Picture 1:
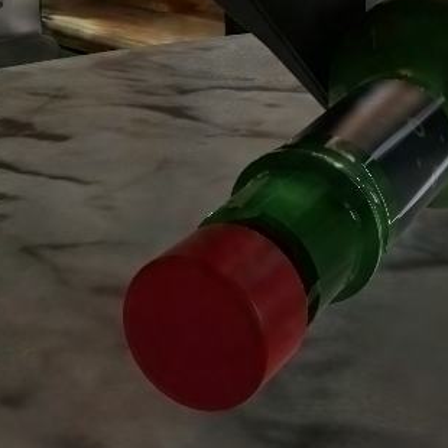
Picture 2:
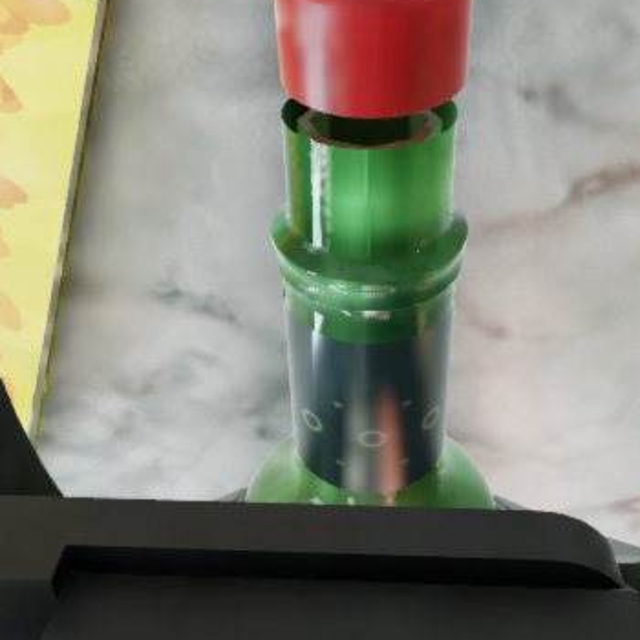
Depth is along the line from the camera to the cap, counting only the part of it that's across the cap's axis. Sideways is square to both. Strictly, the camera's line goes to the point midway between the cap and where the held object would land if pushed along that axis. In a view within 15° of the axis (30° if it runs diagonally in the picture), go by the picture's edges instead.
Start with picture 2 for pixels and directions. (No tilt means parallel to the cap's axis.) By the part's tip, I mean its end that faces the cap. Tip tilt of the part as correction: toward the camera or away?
As correction, the tip should be tilted 4° toward the camera.

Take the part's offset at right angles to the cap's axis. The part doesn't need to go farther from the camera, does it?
Yes, it does.

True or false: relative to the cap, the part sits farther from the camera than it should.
False

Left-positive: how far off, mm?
0.6 mm
